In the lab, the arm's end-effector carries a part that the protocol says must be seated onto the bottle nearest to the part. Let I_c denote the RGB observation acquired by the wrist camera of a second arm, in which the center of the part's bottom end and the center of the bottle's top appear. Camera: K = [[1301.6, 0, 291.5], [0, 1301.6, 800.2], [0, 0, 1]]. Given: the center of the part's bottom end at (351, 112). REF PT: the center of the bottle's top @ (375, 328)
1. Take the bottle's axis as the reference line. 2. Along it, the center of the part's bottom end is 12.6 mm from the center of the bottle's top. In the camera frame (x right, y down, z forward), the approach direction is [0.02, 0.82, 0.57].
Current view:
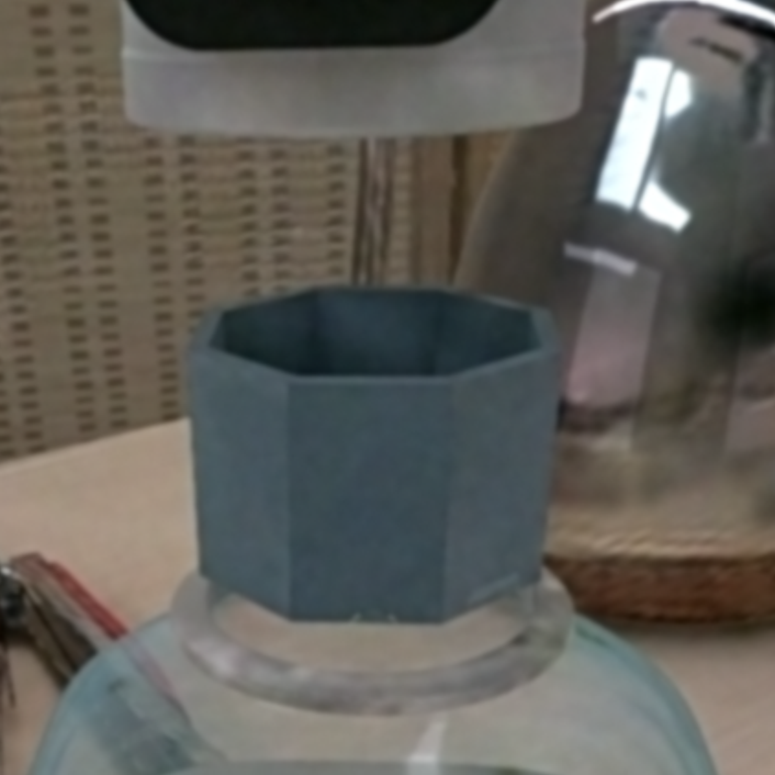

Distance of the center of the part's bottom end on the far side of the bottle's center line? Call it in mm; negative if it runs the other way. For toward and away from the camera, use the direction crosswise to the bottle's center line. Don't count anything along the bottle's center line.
9.1
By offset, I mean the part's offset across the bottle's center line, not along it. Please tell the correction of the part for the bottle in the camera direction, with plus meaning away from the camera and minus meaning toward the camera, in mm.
-9.1 mm
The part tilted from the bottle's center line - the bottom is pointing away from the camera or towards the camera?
Towards
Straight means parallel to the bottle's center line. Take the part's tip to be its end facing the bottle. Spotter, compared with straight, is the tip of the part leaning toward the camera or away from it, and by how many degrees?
Toward the camera, 2°
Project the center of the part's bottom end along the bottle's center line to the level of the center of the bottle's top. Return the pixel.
(350, 296)
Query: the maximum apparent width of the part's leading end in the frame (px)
452 px
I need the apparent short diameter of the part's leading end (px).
47 px
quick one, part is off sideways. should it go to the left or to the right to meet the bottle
to the right
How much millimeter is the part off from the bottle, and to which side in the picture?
1.9 mm to the left
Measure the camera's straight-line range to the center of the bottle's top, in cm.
9.9 cm
